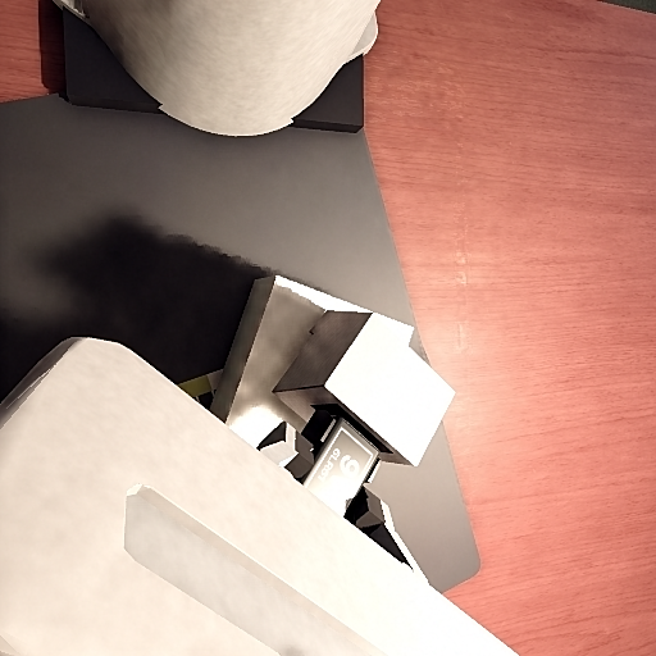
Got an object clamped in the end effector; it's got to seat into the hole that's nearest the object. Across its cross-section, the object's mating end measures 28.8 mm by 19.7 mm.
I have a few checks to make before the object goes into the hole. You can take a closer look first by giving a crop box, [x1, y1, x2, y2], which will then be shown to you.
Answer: [280, 370, 440, 530]
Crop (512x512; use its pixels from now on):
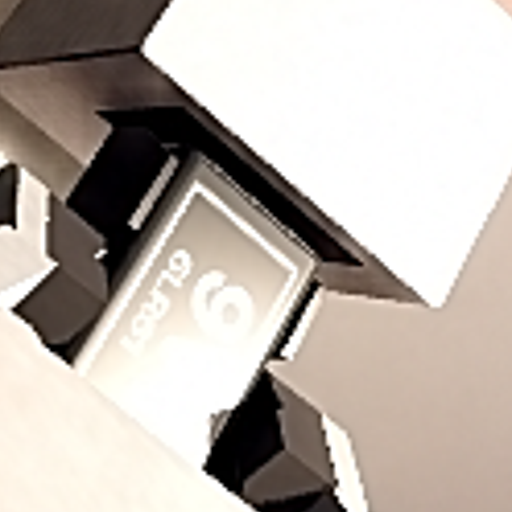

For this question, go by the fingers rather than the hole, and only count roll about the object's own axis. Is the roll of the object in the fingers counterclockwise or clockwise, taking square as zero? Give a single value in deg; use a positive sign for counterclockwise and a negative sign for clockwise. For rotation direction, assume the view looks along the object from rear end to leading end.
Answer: -1.7

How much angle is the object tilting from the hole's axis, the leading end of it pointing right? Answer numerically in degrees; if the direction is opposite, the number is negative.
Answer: -0.6

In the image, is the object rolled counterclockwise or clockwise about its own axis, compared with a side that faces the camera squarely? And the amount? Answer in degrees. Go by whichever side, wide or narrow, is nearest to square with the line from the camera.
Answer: 28.5° clockwise

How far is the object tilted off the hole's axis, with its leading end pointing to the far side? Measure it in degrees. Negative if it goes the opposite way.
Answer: 1.0
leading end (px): (224, 192)
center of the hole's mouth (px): (225, 186)
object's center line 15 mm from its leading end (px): (166, 289)
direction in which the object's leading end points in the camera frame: [0.52, -0.73, 0.44]
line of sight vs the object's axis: 72.5°
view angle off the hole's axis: 73.3°
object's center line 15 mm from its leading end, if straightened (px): (164, 289)
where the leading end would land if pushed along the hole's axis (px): (227, 188)
